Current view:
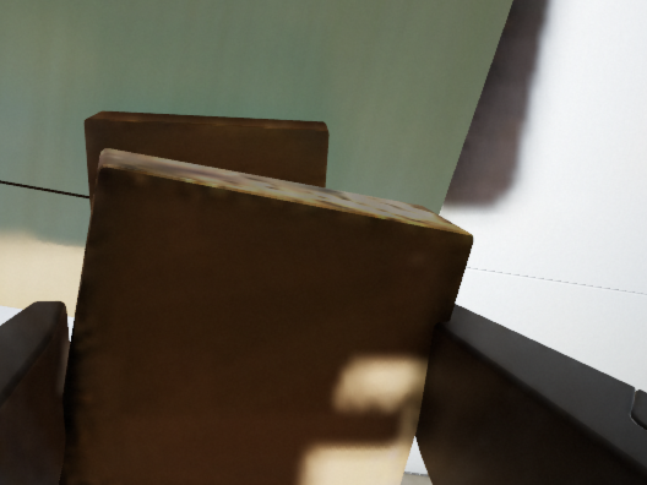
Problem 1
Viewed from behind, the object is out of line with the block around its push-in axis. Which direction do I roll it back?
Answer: Counterclockwise
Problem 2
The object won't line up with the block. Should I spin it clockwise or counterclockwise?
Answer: Spin it 12° counterclockwise.
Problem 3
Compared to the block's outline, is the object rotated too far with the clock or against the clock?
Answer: with
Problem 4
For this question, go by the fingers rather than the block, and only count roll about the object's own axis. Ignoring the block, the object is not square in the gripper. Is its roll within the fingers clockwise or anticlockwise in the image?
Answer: Clockwise
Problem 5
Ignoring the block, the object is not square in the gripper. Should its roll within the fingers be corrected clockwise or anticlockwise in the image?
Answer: Anticlockwise
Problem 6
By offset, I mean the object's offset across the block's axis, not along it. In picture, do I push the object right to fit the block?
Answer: No
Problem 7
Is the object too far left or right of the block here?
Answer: right
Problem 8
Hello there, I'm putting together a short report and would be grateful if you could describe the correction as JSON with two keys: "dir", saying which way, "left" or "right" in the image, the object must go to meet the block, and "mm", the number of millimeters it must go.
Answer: {"dir": "left", "mm": 2.1}
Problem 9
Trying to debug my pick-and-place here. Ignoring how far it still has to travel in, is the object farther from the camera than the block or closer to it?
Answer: Closer
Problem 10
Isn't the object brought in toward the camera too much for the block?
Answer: Yes
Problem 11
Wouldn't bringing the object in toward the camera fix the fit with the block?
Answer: No
